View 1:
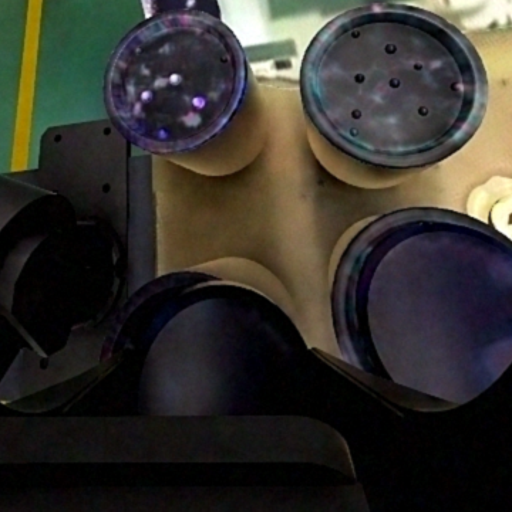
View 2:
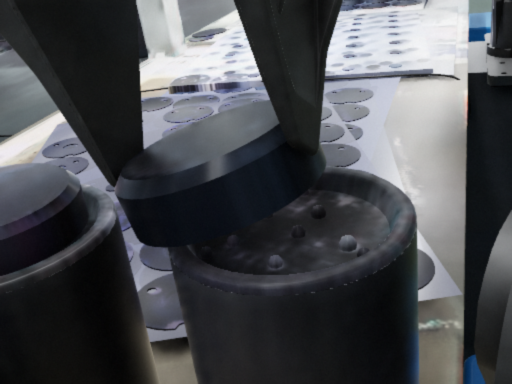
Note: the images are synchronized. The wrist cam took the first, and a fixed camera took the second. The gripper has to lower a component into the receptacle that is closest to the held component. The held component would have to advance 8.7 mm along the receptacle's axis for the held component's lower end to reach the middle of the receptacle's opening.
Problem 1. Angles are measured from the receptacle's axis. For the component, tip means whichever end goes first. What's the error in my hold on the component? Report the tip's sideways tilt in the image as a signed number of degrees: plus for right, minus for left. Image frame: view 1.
-14.2°
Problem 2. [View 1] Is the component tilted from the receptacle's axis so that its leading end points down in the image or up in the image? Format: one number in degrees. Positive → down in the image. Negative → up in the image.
1.1
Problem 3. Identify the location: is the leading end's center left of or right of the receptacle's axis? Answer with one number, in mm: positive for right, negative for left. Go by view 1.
15.3
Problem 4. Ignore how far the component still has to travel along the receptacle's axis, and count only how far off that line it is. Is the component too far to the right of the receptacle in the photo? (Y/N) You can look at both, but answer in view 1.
Y
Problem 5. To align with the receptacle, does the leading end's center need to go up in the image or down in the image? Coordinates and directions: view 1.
down
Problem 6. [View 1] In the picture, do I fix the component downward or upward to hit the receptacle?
Fix it downward in the picture.
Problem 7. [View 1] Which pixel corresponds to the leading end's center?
(221, 377)
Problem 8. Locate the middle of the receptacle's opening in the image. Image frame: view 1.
(185, 383)
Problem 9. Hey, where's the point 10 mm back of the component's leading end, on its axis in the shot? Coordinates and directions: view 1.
(222, 387)
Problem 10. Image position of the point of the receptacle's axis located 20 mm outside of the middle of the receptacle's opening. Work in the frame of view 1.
(167, 405)
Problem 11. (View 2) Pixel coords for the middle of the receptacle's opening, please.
(288, 214)
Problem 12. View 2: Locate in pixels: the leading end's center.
(229, 192)
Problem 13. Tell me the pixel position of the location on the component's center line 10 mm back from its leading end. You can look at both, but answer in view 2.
(216, 161)
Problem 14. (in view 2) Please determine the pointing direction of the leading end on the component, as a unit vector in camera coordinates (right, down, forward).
[0.36, 0.87, 0.33]
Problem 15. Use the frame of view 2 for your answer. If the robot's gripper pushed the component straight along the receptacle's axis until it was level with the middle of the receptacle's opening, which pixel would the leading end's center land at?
(234, 218)
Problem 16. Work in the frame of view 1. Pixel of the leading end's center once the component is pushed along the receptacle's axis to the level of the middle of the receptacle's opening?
(227, 369)
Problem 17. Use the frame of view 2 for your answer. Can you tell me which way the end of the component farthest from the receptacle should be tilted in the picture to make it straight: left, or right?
Right
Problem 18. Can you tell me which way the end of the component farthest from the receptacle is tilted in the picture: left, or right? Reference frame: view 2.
Left
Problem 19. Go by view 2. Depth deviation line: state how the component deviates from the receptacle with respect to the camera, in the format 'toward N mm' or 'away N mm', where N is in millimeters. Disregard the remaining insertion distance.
away 2.0 mm
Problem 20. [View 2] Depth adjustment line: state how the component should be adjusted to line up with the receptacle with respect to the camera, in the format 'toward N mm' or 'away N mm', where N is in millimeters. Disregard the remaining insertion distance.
toward 2.0 mm
